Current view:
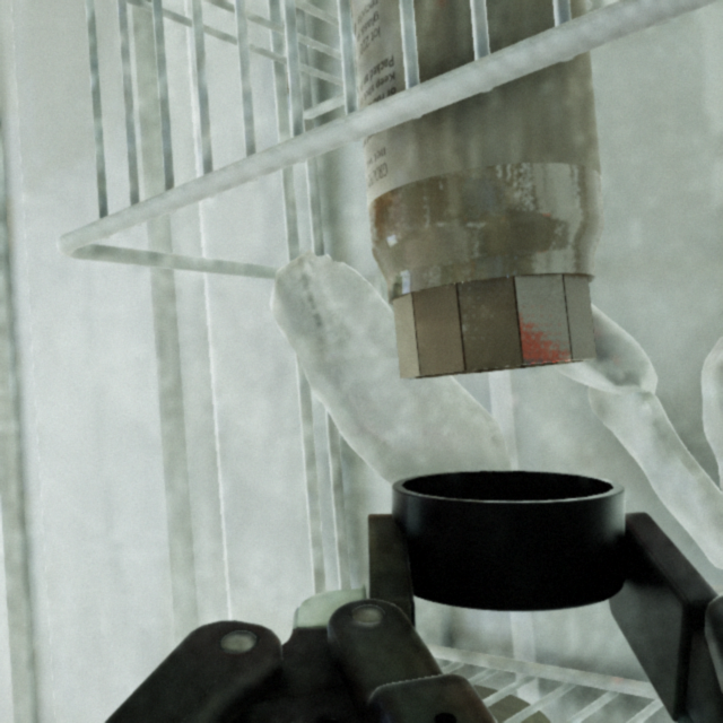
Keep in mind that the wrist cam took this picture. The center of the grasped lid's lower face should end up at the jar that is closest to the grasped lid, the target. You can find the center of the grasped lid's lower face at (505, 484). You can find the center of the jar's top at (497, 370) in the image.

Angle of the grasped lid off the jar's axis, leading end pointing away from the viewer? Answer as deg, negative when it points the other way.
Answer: -1
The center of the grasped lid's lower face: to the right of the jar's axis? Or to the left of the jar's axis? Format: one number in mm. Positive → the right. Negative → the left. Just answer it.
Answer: -0.7
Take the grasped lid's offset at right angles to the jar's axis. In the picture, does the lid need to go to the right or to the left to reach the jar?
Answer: It needs to go to the right.
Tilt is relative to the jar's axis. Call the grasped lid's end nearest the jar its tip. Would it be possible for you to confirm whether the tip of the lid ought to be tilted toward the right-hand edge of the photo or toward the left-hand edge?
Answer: It ought to be tilted toward the left-hand edge.
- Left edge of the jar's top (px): (401, 379)
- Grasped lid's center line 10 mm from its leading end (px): (506, 535)
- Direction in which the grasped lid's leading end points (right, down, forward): [-0.02, -1.00, 0.01]
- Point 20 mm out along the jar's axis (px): (507, 469)
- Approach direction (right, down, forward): [-0.09, -0.99, 0.04]
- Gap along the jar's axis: 22.5 mm
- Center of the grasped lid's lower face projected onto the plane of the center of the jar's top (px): (493, 370)
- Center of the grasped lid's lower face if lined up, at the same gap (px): (508, 482)
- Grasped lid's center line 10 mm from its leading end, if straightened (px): (510, 535)
